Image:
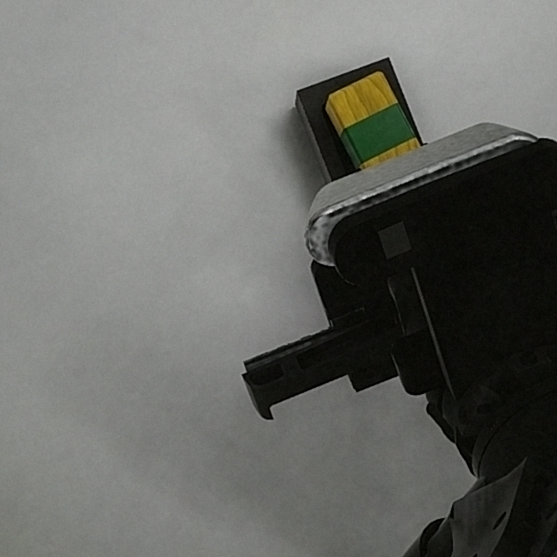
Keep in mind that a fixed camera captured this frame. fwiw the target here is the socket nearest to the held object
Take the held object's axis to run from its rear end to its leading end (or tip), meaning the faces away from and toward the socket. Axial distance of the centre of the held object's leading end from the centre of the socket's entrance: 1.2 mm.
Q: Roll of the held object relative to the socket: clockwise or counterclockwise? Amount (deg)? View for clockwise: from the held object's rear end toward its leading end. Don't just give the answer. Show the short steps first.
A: Across its leading end, its midline runs from (349, 93) to (399, 190)
Matched to the socket, that would run from (354, 90) to (394, 192)
So it's rolled about 6° counterclockwise
Answer: 6° counterclockwise

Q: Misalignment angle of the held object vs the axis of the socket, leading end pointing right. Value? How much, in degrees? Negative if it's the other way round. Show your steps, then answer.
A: Leading end at (374, 141)
20 mm back along its center line: (379, 133)
If it were straight, that would be at (378, 133)
The difference has a component of 0.7 px right
At about 2.47 px/mm, that's 0.7 / 2.47 = 0.3 mm
Its rear end leans asin(0.3 / 20) = 1° that way, so its leading end points left
Answer: -1

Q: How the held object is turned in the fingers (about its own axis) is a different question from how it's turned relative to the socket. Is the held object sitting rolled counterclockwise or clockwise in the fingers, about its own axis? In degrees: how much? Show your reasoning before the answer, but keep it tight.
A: Across its leading end, its midline runs from (349, 93) to (399, 190)
Square in the fingers, that would run from (355, 90) to (394, 192)
So it's rolled about 6° counterclockwise
Answer: 6° counterclockwise

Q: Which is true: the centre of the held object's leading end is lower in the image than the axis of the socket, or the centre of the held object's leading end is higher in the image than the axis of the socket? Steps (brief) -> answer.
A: Leading end at (374, 141), socket at (368, 146)
Gap along the axis ≈ 1.2 mm
Pushed straight in, it lands at (374, 142)
Its miss has a component of 4.3 px up in the image
Scale that way ≈ 2.35 px/mm
Offset = 4.3 / 2.35 = 1.8 mm
Answer: higher

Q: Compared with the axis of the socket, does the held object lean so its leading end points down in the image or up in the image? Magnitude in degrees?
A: 0°
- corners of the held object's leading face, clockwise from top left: (323, 106), (376, 80), (426, 177), (373, 203)
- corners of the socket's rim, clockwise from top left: (319, 105), (376, 84), (417, 187), (359, 209)
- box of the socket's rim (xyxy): [319, 84, 417, 209]
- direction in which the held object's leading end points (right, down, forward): [-0.08, 0.13, 0.99]
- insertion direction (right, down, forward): [-0.06, 0.13, 0.99]
